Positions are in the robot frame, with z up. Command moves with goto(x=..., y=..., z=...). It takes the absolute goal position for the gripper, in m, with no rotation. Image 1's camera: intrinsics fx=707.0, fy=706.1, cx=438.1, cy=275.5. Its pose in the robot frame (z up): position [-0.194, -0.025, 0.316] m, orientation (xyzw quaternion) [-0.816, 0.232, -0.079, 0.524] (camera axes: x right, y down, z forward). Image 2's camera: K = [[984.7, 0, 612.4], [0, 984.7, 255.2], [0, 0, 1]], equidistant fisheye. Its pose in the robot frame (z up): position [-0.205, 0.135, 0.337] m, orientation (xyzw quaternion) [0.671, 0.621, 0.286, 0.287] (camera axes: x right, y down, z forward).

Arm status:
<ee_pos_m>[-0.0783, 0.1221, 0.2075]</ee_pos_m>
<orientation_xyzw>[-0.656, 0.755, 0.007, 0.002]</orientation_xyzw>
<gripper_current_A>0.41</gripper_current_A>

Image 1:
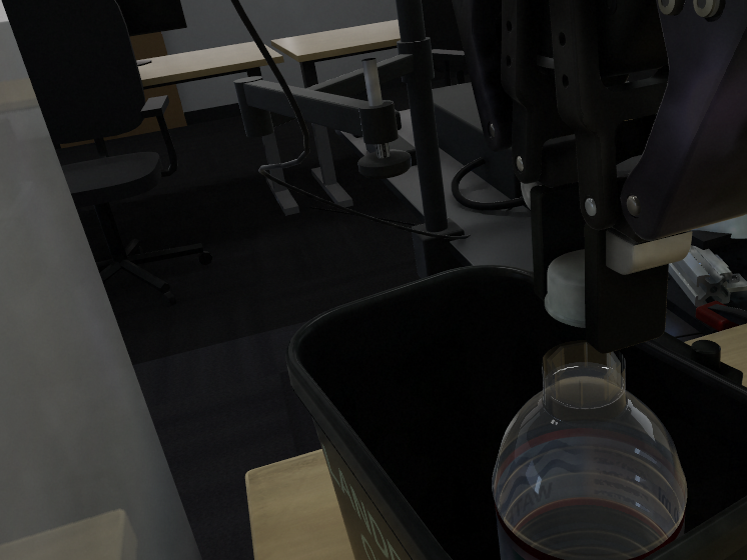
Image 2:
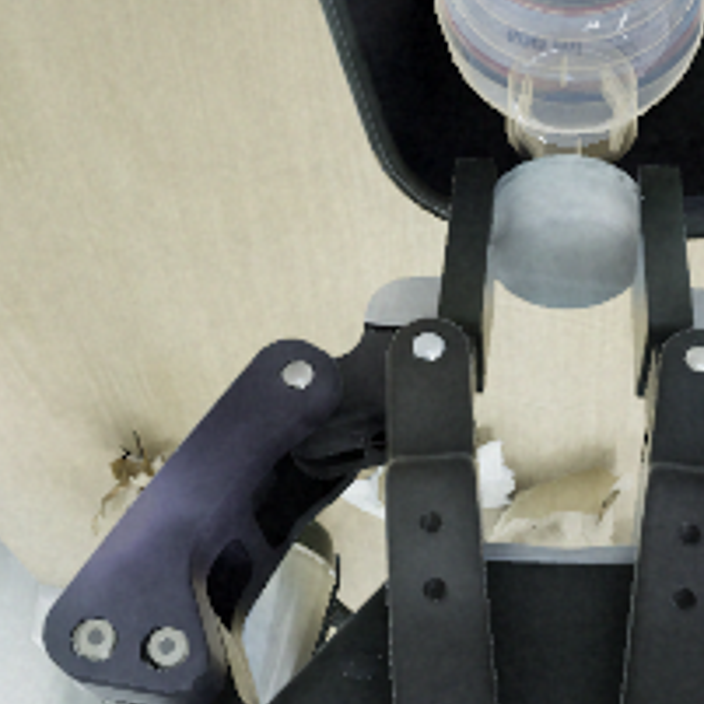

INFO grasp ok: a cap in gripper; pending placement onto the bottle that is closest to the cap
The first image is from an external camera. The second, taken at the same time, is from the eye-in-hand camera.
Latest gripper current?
0.41 A

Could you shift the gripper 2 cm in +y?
goto(x=-0.0783, y=0.1421, z=0.2075)
